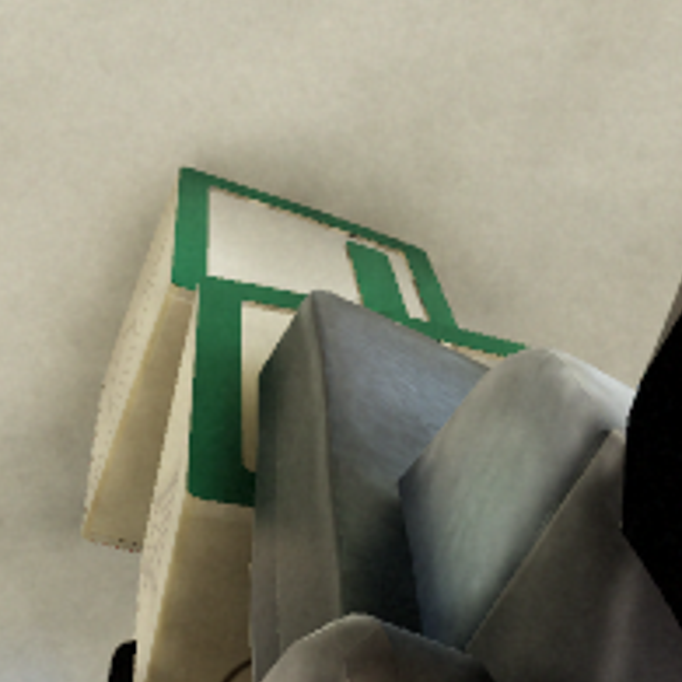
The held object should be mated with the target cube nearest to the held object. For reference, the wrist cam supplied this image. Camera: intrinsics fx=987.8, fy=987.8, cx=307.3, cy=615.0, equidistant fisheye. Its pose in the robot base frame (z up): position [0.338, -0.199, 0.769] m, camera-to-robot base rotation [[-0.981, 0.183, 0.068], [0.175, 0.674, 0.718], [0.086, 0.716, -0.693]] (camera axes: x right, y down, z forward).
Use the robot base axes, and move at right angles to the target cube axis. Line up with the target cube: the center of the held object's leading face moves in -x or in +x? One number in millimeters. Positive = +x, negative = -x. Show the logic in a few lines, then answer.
Move right ≈ -5.5 mm, along [-1.00, 0.07, 0.00]
Move away from the camera ≈ 2.6 mm, along [0.07, 1.00, 0.00]
x: -5.5 × -1.0 + 2.6 × 0.07 = 5.7 mm
Final answer: 5.7
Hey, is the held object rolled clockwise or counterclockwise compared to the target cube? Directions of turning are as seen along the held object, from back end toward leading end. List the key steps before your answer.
Across its leading end, its midline runs from (167, 424) to (481, 481)
Matched to the target cube, that would run from (173, 404) to (472, 498)
So it's rolled about 8° counterclockwise
Final answer: counterclockwise
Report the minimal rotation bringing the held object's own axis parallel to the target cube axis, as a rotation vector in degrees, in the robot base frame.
[-2, -1, 0]
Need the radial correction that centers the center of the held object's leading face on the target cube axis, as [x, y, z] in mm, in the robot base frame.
[5.6, 2.1, 0.0]
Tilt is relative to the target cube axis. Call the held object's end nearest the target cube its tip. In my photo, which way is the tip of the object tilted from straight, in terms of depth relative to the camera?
Away from the camera
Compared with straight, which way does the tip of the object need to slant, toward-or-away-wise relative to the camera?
Toward the camera
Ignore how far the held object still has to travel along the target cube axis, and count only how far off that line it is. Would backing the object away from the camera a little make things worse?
No
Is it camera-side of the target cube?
Yes.
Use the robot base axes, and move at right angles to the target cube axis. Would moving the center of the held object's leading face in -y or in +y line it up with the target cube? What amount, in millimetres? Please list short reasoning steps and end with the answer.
Move right ≈ -5.5 mm, along [-1.00, 0.07, 0.00]
Move away from the camera ≈ 2.6 mm, along [0.07, 1.00, 0.00]
y: -5.5 × 0.07 + 2.6 × 1.0 = 2.2 mm
Final answer: +y, 2.2 mm
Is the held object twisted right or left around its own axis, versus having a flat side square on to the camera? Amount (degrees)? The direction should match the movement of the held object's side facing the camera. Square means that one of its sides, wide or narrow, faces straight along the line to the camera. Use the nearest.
right, 22°
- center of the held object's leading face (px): (330, 452)
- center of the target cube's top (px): (271, 463)
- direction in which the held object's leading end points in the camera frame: [-0.06, -0.70, 0.72]
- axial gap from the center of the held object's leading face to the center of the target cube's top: 2.8 mm
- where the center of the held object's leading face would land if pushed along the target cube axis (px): (326, 434)
